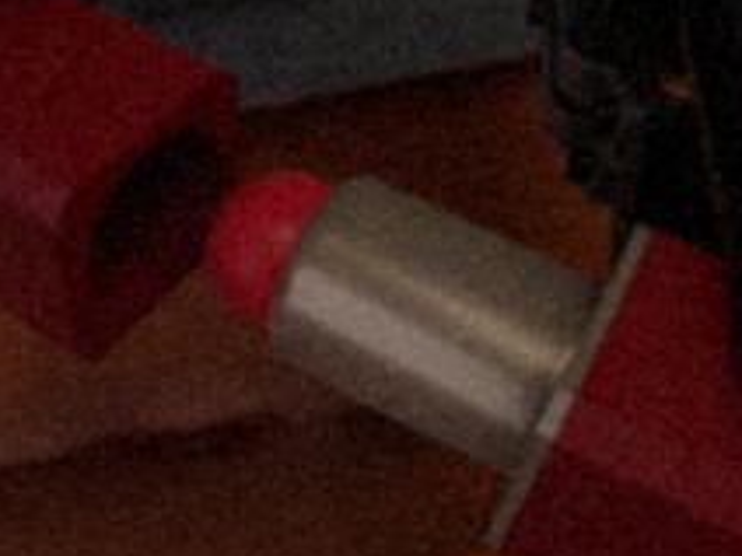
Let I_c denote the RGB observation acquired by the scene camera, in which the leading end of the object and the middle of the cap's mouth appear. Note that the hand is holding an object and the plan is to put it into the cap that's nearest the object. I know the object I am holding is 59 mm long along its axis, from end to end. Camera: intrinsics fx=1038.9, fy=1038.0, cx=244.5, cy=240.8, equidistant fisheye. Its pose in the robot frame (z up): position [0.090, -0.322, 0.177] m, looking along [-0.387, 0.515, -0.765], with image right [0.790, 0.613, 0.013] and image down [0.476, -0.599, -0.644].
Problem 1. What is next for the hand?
Tilt the object's back end 5° down in the image and 2° closer to the camera, pivoting on its leading end. Shift the object 2.8 mm down in the image and 2.2 mm closer to the camera. Then push it straight in.
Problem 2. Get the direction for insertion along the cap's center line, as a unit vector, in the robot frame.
[-1.00, 0.00, 0.00]
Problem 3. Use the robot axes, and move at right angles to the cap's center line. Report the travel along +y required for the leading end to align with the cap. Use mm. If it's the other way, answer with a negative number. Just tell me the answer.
-3.6
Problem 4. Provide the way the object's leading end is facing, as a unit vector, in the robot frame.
[-1.00, -0.09, -0.01]
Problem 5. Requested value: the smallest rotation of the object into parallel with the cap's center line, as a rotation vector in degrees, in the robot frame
[0, 1, -5]
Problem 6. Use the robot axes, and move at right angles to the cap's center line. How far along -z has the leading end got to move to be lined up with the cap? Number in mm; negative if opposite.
-0.3
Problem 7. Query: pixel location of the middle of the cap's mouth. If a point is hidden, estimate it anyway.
(157, 220)
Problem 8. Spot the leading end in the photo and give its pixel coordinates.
(222, 218)
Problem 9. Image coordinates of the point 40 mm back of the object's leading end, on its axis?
(691, 447)
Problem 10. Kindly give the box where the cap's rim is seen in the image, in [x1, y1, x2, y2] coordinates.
[85, 125, 222, 311]
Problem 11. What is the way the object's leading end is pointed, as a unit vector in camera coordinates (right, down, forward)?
[-0.84, -0.41, 0.35]
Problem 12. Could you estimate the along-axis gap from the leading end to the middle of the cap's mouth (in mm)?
3.7 mm
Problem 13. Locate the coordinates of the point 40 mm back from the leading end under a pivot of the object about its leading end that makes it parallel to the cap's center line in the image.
(671, 488)
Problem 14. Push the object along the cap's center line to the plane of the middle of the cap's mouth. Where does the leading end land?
(186, 197)
